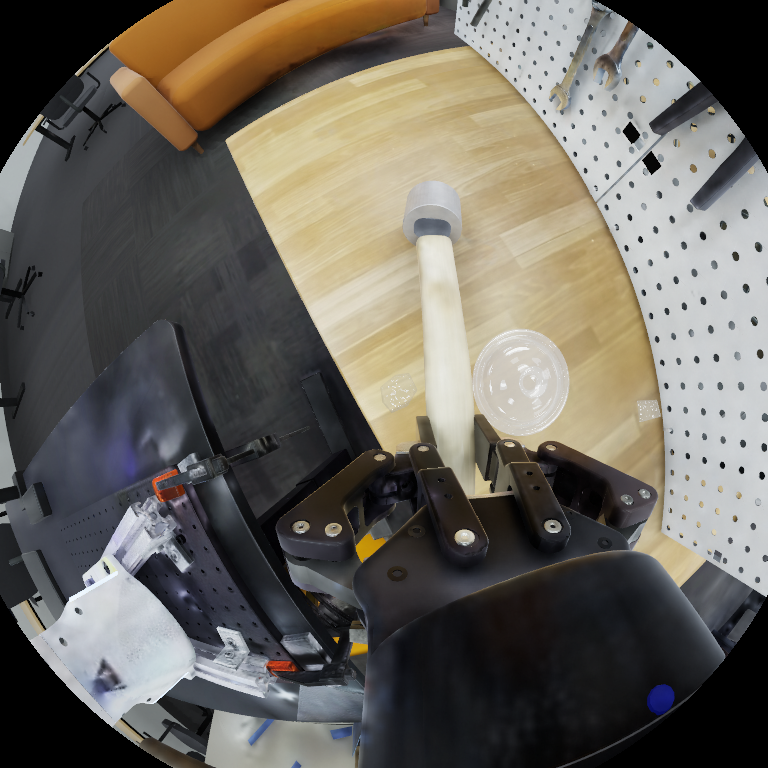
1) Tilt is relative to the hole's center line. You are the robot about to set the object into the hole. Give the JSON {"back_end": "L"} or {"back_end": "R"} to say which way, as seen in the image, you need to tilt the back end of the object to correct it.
{"back_end": "L"}

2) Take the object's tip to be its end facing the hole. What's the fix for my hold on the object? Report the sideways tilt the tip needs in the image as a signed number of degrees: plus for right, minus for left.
7°

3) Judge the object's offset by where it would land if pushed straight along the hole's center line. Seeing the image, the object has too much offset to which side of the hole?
The right

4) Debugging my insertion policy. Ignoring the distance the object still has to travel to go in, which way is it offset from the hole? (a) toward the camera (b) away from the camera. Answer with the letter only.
b

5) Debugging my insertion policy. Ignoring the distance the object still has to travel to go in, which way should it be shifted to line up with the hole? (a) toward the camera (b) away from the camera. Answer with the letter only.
a

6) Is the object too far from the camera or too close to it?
Too far from the camera, by 12 mm.

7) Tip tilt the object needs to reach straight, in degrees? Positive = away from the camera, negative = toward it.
+5°

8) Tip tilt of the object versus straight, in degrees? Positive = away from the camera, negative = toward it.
-5°
